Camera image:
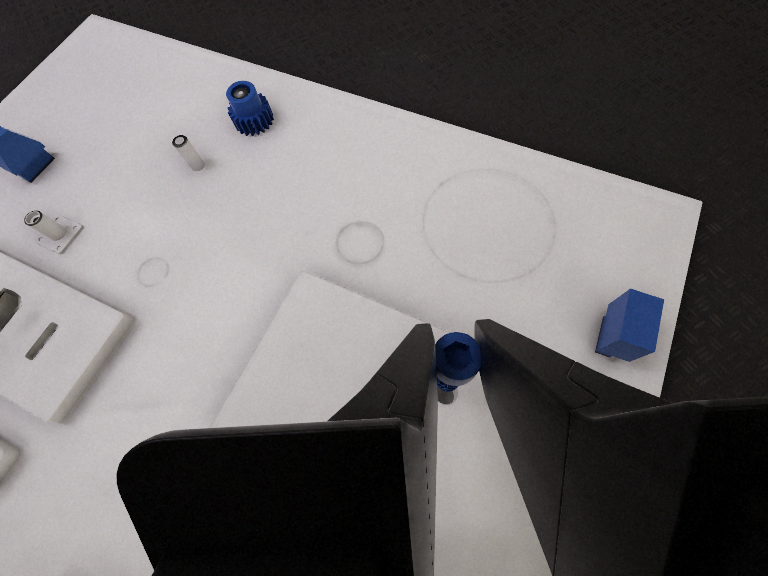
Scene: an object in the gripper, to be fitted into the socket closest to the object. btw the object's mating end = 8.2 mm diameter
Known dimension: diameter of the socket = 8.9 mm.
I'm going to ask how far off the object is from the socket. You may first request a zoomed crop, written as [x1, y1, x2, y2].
[390, 320, 490, 420]
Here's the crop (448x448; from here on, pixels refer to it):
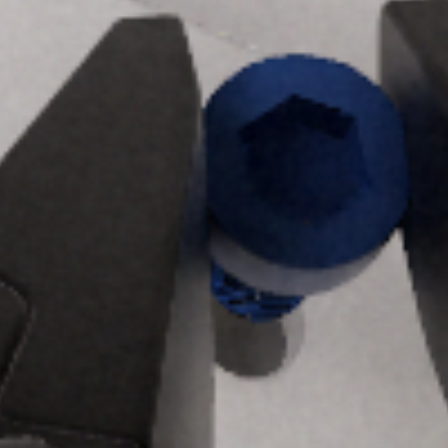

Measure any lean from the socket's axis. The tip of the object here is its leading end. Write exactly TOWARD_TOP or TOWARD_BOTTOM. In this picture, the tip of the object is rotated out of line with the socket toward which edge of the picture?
TOWARD_BOTTOM

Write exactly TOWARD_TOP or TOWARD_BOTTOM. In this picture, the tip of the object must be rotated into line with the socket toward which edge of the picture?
TOWARD_TOP

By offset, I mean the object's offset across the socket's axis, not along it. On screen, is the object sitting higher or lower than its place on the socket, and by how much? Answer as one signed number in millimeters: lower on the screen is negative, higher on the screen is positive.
+1.0 mm

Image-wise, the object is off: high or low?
High

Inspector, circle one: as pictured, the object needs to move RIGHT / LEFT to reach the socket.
Right

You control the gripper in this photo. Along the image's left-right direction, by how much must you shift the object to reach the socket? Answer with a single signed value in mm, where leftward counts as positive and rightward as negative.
-1.5 mm
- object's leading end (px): (257, 262)
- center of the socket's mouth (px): (249, 322)
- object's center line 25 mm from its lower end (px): (298, 170)
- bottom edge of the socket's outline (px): (253, 378)
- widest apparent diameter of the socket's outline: 112 px
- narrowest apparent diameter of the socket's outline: 105 px
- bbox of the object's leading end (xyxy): [199, 205, 315, 321]
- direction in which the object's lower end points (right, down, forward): [0.05, 0.42, 0.91]
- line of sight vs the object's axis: 14°
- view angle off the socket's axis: 9°
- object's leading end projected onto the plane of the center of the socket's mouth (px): (230, 310)
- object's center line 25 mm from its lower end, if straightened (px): (295, 193)
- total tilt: 3°
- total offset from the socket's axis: 0.18 cm
